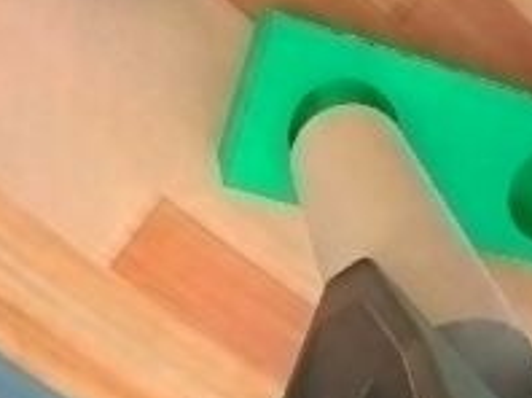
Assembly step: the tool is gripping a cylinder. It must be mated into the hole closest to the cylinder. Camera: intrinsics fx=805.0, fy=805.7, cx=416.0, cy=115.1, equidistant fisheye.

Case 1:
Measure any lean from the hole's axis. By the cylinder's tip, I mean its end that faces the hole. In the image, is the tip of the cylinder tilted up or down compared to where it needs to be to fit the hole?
up
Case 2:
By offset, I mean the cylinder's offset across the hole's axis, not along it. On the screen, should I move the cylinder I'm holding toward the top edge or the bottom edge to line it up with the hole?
top
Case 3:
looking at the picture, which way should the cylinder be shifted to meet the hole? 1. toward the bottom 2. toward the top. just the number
2
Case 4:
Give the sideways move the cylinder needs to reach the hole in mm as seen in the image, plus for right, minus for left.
+1.5 mm
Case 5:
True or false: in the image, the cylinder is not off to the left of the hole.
False
